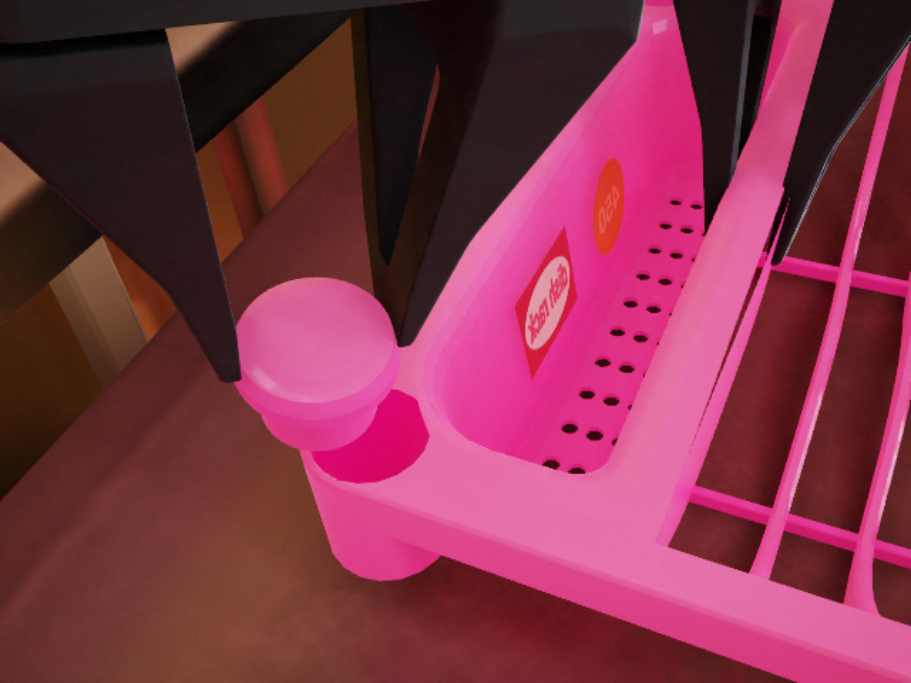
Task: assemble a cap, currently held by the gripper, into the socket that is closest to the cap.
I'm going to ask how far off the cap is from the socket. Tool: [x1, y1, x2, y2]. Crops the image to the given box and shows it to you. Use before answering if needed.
[120, 260, 440, 580]
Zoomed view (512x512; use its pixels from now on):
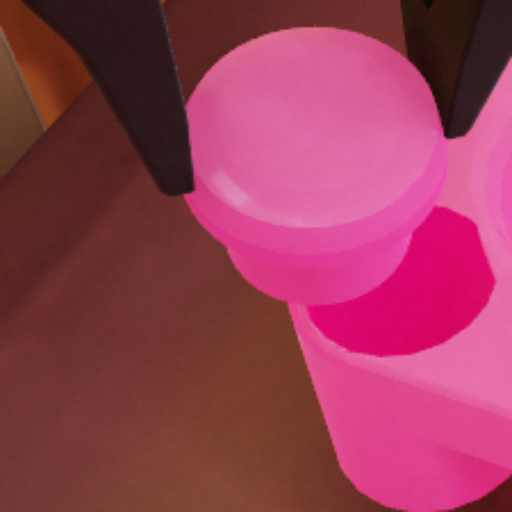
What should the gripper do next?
Swing the cap's top 7° left and 11° farther from the camera, pivoting on its leading end. Move the cap 7.8 mm right and 3.5 mm closer to the camera. Then slide it straight in.
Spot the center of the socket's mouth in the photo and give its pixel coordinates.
[401, 277]
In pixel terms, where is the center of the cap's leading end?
[318, 224]
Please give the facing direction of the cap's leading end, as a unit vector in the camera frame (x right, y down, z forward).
[-0.08, 0.60, 0.80]
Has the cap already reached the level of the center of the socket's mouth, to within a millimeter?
no
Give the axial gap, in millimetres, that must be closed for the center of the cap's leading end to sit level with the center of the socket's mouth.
9.0 mm
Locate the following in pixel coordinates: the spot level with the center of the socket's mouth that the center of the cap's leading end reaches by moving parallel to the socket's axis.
[332, 273]
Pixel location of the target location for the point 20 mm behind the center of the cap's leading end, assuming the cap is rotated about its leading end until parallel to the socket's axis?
[284, 102]
